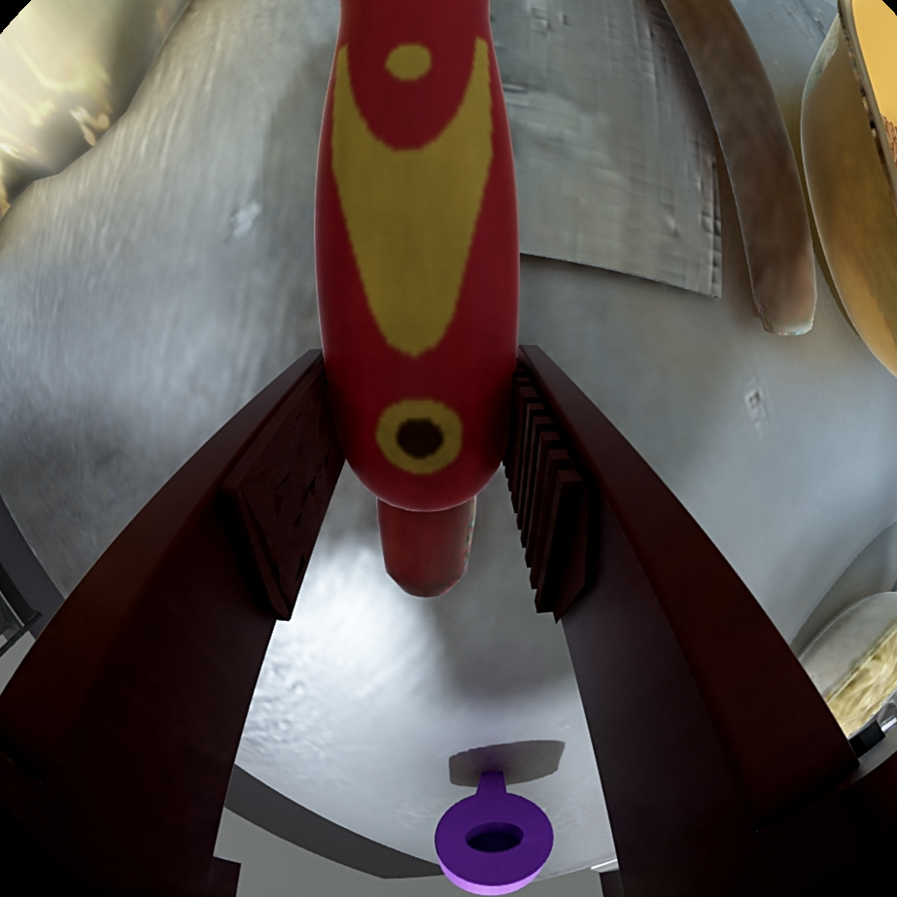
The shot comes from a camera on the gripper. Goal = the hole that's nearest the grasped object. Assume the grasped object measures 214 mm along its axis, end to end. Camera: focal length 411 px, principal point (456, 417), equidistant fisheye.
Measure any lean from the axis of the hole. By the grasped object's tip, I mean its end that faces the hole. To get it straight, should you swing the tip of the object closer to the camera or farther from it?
closer
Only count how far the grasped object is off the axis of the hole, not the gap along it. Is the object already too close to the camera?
Yes
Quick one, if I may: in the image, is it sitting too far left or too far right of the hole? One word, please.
left
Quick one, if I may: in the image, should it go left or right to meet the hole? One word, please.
right
